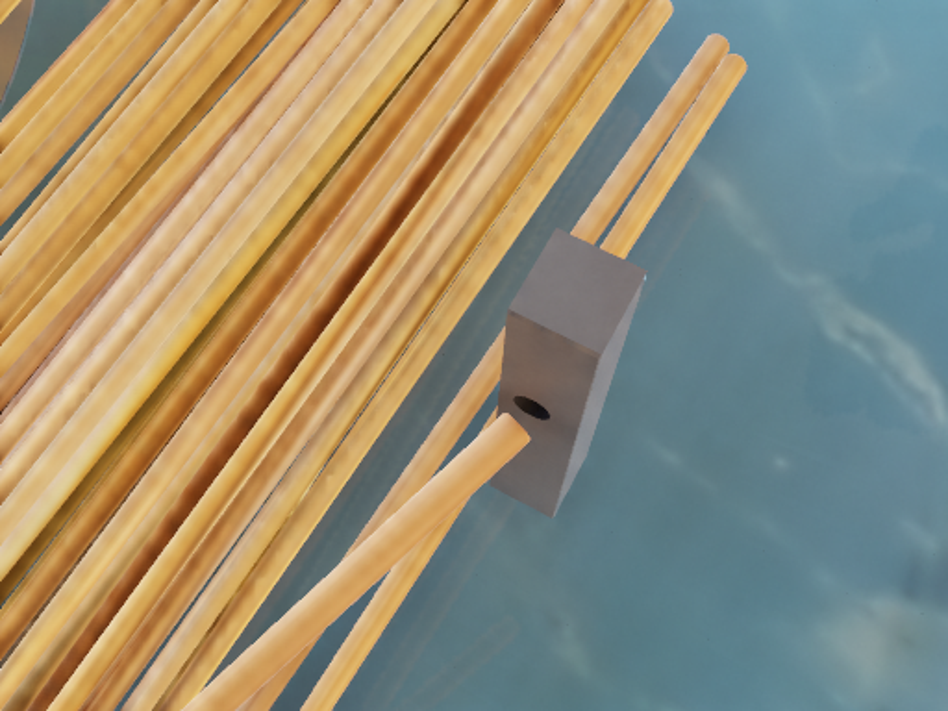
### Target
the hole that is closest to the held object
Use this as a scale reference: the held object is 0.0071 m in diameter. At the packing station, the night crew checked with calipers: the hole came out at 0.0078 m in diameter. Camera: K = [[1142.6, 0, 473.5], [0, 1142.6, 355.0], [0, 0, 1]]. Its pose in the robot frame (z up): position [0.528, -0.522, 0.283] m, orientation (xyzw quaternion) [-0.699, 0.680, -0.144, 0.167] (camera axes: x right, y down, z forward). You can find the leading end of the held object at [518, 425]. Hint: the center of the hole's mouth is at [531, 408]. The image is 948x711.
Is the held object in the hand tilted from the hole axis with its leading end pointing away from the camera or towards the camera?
Towards
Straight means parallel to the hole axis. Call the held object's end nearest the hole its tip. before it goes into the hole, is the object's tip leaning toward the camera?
yes
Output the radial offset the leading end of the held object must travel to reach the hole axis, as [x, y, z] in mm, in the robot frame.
[-0.3, -0.6, 0.6]
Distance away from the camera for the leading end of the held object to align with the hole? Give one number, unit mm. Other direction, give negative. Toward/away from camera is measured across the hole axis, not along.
-0.7
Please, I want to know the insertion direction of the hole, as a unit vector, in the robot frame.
[0.89, -0.45, 0.00]
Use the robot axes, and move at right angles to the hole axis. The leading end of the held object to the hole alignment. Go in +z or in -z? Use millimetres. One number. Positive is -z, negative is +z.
-0.6
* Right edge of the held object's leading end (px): [531, 439]
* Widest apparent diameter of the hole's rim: 42 px
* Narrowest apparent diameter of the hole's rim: 15 px
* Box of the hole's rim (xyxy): [513, 395, 550, 419]
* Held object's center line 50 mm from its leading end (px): [318, 609]
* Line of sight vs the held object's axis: 85°
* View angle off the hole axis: 69°
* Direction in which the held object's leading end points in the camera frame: [0.74, -0.67, 0.10]
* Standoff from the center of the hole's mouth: 4.1 mm
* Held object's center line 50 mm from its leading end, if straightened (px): [383, 665]
